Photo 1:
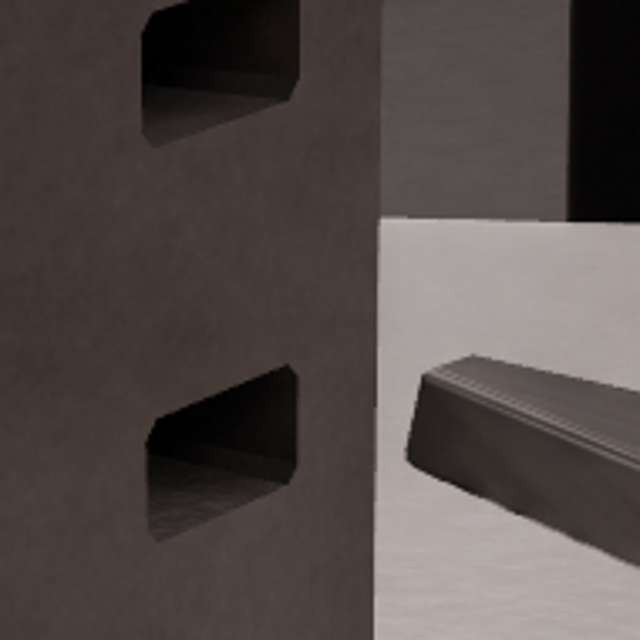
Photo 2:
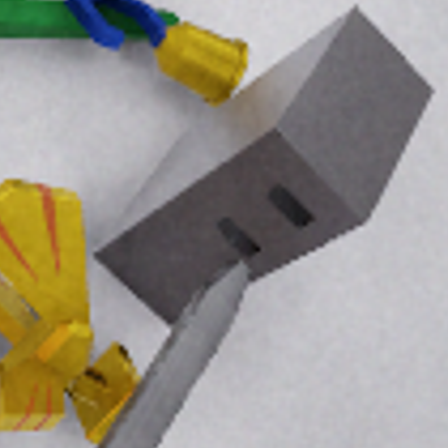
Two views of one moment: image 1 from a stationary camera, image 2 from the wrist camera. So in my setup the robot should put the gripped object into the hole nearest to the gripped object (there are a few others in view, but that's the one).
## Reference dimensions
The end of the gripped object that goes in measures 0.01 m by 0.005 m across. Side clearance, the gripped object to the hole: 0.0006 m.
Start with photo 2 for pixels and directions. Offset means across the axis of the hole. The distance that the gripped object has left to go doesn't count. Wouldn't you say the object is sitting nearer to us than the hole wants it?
Yes
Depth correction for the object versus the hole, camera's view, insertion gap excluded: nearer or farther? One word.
farther
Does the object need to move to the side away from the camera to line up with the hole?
Yes
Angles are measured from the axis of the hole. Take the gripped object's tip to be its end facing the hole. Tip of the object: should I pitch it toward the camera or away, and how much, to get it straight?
Away, 8°
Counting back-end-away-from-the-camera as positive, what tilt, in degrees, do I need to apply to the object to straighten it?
-8 degrees
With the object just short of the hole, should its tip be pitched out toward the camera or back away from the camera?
Back away from the camera
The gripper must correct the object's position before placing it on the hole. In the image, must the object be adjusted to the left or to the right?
To the left
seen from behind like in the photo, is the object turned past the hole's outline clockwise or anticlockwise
clockwise
